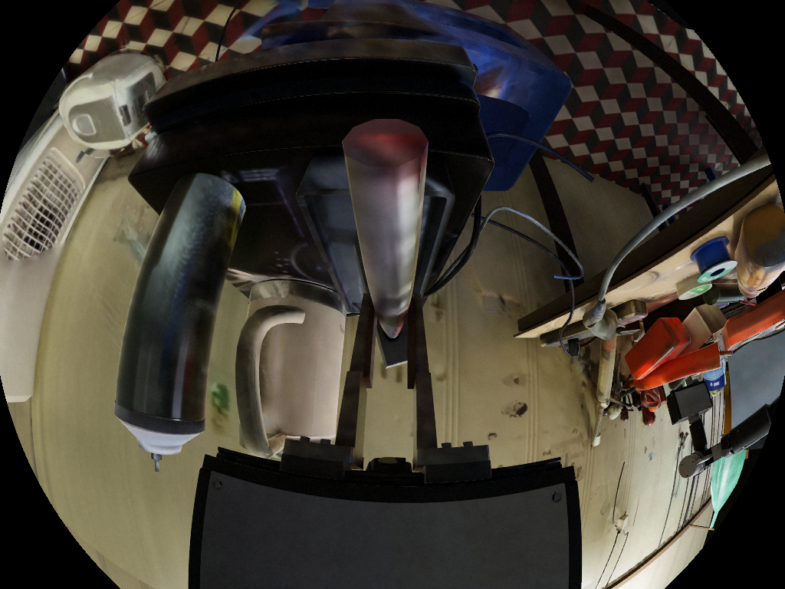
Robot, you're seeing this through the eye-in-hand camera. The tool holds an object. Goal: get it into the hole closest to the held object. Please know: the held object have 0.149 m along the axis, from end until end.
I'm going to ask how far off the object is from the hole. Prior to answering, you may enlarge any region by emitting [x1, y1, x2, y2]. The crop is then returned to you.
[350, 290, 450, 390]
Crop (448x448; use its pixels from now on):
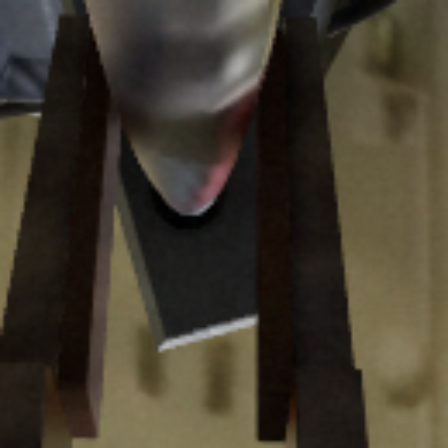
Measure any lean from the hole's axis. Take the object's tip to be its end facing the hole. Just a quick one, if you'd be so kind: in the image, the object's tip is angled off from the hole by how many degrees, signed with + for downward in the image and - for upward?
+3°
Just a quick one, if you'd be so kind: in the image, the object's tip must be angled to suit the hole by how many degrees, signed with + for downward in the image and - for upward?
-3°
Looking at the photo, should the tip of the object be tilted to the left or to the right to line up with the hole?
To the left.
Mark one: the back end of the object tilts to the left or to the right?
left
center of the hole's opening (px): [188, 191]
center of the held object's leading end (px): [190, 190]
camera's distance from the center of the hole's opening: 19.3 cm
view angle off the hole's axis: 14°
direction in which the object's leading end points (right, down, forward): [0.01, 0.39, 0.92]
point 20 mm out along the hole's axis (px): [203, 161]
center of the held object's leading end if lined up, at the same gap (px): [190, 187]
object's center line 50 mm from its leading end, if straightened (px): [236, 97]
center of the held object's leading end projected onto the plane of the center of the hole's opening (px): [188, 194]
